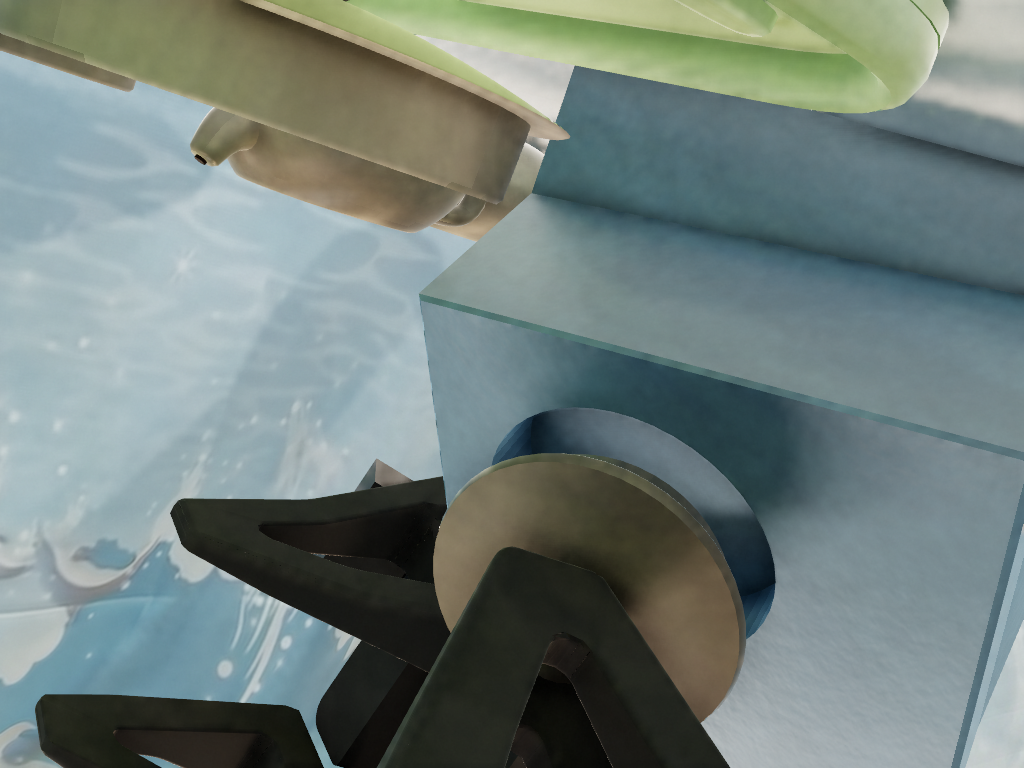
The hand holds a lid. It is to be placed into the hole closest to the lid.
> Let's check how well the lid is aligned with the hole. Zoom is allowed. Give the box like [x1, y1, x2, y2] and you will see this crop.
[270, 220, 790, 740]
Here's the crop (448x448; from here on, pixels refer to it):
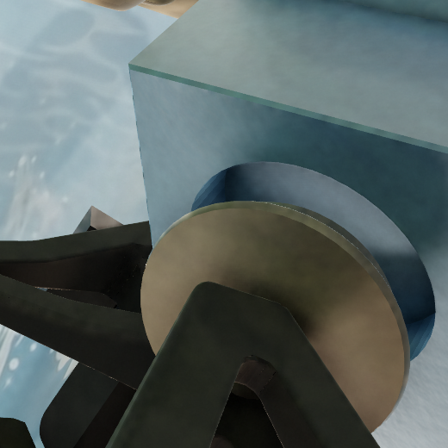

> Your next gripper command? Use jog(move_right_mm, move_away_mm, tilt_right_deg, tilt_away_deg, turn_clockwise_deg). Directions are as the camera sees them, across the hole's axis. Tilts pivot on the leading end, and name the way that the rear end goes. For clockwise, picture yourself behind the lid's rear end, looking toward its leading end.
jog(-0.3, 0.4, 0, 13, 0)
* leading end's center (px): (289, 300)
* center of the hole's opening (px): (305, 273)
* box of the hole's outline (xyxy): [189, 162, 434, 375]
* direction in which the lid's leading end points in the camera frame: [0.42, -0.39, 0.82]
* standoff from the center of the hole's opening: 6.9 mm
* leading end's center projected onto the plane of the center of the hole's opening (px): (307, 273)
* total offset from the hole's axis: 0.5 mm
